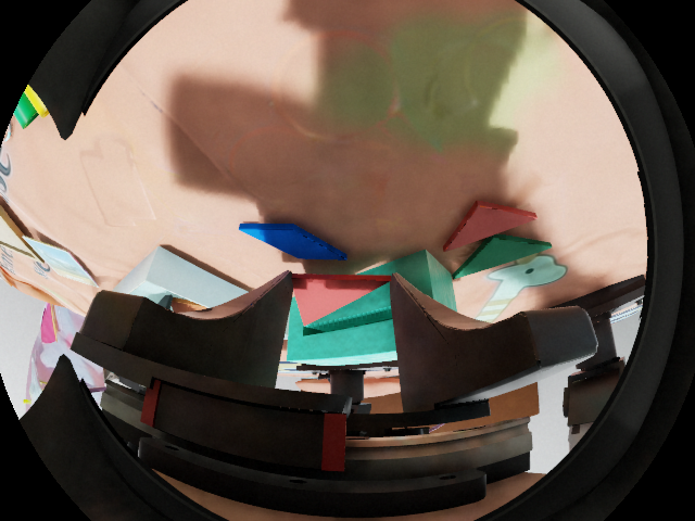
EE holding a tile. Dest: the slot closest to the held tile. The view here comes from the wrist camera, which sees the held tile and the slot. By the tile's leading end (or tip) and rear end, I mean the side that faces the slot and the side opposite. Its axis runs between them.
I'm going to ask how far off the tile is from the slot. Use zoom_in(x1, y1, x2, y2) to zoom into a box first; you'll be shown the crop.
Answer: zoom_in(280, 180, 490, 390)
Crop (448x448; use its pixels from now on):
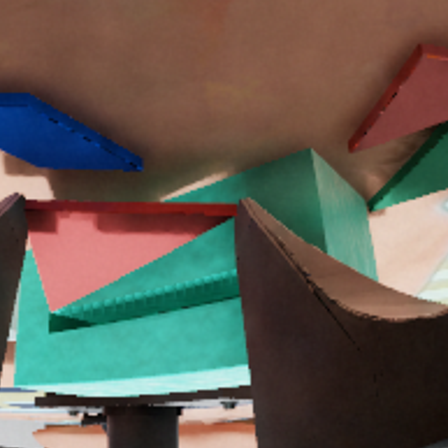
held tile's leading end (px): (132, 266)
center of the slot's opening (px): (136, 306)
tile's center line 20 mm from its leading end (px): (84, 240)
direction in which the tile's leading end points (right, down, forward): [0.71, 0.49, 0.51]
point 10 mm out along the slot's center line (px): (115, 300)
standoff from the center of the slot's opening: 8.0 mm
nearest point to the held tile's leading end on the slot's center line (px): (119, 301)
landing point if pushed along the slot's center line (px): (148, 272)
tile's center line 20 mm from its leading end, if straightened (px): (87, 250)
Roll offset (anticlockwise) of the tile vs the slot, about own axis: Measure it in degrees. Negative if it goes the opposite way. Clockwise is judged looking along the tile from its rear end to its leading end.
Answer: +9
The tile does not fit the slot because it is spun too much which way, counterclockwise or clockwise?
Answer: counterclockwise
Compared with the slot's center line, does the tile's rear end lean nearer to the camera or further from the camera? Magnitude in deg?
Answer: 10 degrees further
